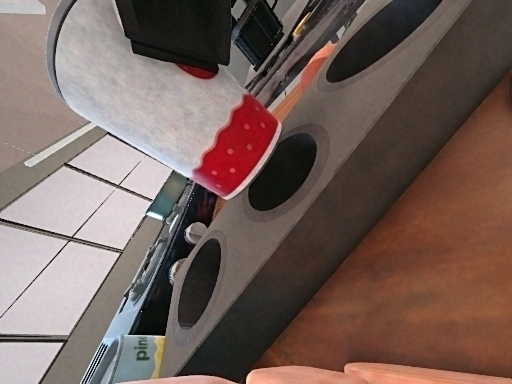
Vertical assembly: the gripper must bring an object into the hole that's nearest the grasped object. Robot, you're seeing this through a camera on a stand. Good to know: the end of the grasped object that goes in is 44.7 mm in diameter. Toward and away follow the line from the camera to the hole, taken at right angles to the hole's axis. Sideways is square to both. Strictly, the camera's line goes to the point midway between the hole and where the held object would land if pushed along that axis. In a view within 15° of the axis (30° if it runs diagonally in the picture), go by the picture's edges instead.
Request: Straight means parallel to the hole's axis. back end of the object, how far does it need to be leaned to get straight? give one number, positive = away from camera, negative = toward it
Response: -6°

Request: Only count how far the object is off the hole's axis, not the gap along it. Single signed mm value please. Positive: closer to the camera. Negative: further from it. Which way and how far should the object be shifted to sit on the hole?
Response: 2

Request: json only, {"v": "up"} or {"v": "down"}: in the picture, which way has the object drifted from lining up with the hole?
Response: {"v": "down"}
